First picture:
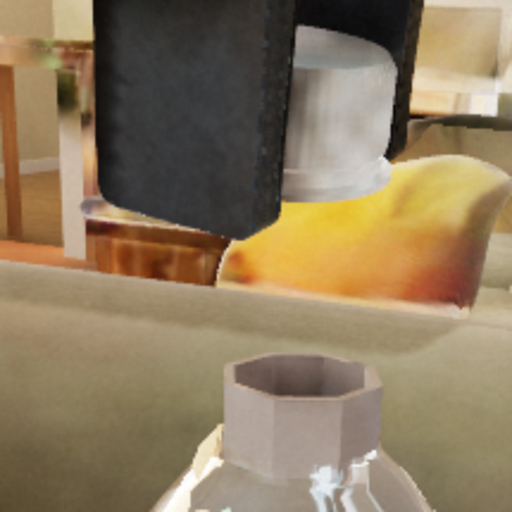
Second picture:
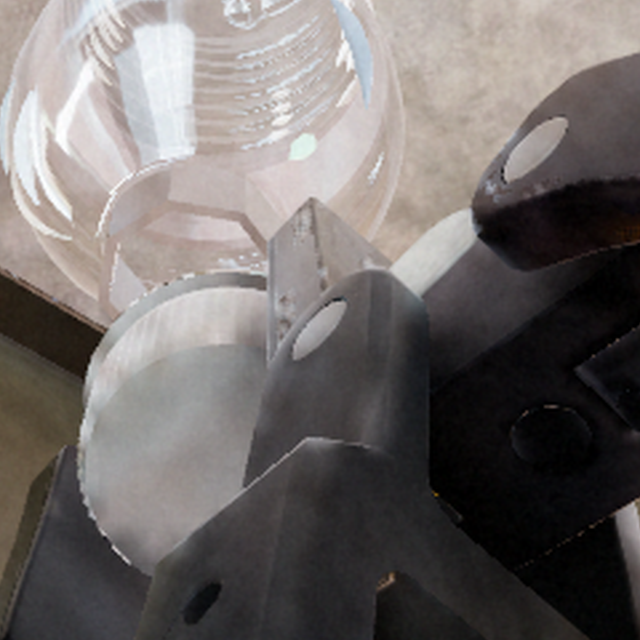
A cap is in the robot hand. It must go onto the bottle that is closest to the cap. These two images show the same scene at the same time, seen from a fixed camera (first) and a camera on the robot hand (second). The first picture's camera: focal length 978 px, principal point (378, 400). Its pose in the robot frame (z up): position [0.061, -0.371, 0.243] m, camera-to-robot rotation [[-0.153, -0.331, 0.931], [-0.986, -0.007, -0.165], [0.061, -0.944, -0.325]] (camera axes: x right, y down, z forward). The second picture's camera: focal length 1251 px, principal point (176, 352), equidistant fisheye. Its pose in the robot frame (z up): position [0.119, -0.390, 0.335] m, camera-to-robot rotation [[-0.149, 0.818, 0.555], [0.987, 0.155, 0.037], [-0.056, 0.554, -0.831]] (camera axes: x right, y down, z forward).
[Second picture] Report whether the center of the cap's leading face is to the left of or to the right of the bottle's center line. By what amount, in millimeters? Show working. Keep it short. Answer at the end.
Leading end at (230, 408), bottle at (191, 285)
Gap along the axis ≈ 30.7 mm
Pushed straight on, it lands at (235, 262)
Its miss has a component of 42.4 px right
Scale that way ≈ 7.98 px/mm
Offset = 42.4 / 7.98 = 5.3 mm
Answer: 5.3 mm right
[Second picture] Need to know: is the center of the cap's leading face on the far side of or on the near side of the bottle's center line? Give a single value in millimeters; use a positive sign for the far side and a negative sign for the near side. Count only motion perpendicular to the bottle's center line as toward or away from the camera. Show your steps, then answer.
The second picture: leading end at (230, 408), bottle at (191, 285)
The first picture: leading end at (276, 164), bottle at (302, 374)
Let g be the gap along the axis, d the offset away from the second picture's camera, and s the offset to the right in the second picture
s ≈ 5.3 mm
In the second picture it looks 12.3 mm out along the axis: 0.51 g + 0.86 d - 0.03 s = 12.3
In the first picture it looks 27.8 mm out along the axis: 0.95 g + 0.3 d - 0.06 s = 27.8
Solving: g = 30.8 mm, d = -3.8 mm
Answer: -3.8
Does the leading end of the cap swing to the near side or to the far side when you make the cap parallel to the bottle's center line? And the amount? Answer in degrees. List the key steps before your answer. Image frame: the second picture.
Leading end at (230, 408)
10 mm back along its center line: (228, 450)
If it were straight, that would be at (228, 468)
The difference has a component of 16.4 px to the near side
At about 8.04 px/mm, that's 16.4 / 8.04 = 2.0 mm
Its back end leans asin(2.0 / 10) = 12° that way, so its leading end points to the far side
Answer: 12° to the near side
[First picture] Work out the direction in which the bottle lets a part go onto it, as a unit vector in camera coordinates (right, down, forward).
[-0.06, 0.94, 0.33]
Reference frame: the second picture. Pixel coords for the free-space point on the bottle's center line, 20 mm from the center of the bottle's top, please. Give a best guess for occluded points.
(183, 375)
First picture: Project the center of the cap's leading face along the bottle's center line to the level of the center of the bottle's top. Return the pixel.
(270, 383)
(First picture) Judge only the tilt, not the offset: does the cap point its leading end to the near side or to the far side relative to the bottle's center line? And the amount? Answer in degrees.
11° to the far side
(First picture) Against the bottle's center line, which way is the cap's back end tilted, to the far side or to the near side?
near side
